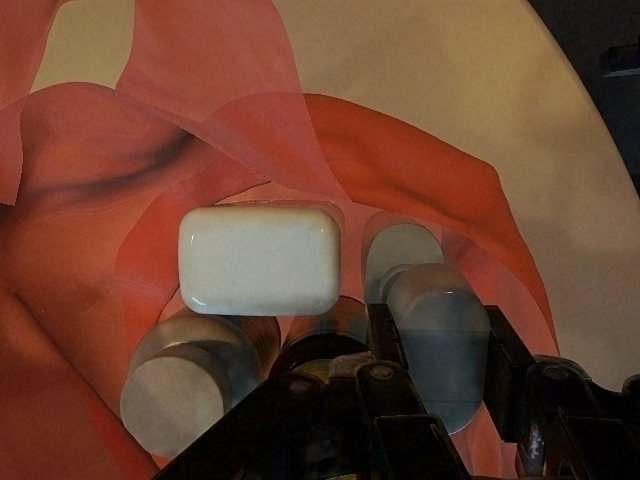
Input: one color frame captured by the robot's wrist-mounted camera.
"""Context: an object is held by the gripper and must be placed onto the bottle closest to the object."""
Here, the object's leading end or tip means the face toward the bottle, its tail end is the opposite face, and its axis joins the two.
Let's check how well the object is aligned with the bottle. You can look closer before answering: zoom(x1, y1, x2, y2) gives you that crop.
zoom(280, 190, 550, 460)
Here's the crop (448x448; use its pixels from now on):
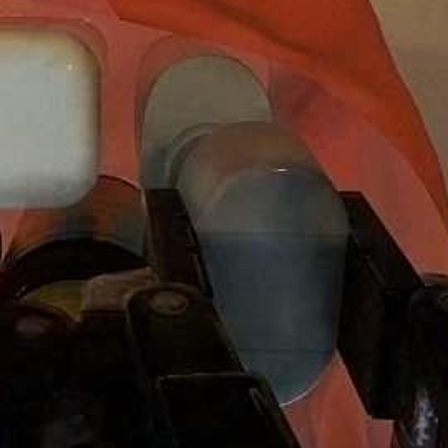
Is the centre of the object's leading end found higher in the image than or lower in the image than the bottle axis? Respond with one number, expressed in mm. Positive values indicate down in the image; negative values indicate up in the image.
9.3
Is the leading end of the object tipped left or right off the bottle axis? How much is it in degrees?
left, 3°
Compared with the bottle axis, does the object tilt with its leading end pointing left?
yes
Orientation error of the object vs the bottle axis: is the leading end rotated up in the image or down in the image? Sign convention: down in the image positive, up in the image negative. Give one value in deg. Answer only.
-11
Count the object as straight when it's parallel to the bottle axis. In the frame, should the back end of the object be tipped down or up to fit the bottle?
up
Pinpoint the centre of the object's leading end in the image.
(244, 236)
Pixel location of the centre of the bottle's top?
(215, 179)
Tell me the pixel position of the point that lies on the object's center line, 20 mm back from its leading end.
(266, 291)
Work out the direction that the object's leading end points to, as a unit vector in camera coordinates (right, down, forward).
[0.01, -0.29, 0.96]
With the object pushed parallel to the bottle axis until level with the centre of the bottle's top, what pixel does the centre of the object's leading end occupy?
(240, 227)
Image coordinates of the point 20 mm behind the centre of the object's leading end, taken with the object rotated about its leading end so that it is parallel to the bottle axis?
(260, 269)
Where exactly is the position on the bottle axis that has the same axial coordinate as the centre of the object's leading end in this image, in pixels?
(218, 186)
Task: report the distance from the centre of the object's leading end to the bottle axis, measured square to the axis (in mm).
10.6 mm
